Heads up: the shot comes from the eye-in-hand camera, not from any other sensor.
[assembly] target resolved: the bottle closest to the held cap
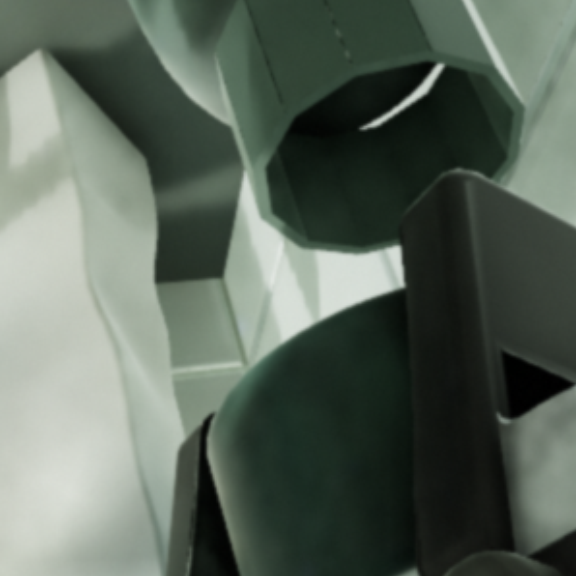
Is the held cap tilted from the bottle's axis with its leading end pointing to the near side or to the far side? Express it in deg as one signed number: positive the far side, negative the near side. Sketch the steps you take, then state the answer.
If it were straight, the held cap would be seen about 60° from end-on
It's seen about 66° from end-on
Its back end leans 66 - 60 = 6° to the far side, so its leading end points to the near side
Final answer: -6
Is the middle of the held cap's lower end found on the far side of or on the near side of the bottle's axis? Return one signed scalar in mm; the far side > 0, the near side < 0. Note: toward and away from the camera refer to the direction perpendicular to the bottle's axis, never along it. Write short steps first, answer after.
Leading end at (382, 375), bottle at (391, 163)
Gap along the axis ≈ 28.6 mm
Pushed straight on, it lands at (307, 167)
Its miss has a component of 26.4 px to the near side
Scale that way ≈ 5.78 px/mm
Offset = 26.4 / 5.78 = 4.6 mm
Final answer: -4.6
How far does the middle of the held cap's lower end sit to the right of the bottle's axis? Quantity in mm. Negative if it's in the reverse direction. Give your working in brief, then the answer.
Leading end at (382, 375), bottle at (391, 163)
Gap along the axis ≈ 28.6 mm
Pushed straight on, it lands at (307, 167)
Its miss has a component of 79.5 px left
Scale that way ≈ 8.75 px/mm
Offset = 79.5 / 8.75 = 9.1 mm
Final answer: -9.1
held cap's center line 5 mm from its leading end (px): (398, 419)
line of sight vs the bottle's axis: 50°
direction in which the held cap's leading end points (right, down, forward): [-0.33, -0.86, 0.40]
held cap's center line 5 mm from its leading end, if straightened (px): (397, 417)
